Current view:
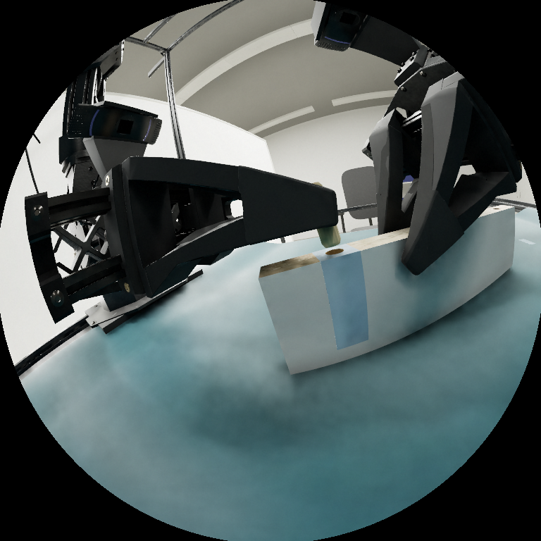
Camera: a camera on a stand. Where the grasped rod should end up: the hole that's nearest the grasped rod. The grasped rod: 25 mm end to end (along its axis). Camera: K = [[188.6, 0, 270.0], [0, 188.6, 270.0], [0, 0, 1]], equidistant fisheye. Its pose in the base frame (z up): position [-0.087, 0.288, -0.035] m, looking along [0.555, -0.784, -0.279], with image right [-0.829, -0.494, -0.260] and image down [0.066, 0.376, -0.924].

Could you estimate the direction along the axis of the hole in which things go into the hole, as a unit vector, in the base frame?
[0.00, 0.00, -1.00]

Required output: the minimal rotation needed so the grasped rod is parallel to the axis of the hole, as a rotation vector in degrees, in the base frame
[1, -6, 0]

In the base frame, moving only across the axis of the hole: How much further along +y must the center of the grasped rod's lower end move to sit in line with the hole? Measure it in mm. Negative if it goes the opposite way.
-3.8
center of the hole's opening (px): (334, 251)
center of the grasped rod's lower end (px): (332, 245)
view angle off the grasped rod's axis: 78.2°
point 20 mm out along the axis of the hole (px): (324, 204)
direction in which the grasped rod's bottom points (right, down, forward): [0.36, 0.91, 0.22]
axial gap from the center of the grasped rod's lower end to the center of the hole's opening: 3.8 mm
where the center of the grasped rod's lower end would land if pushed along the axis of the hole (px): (334, 254)
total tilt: 6.5°
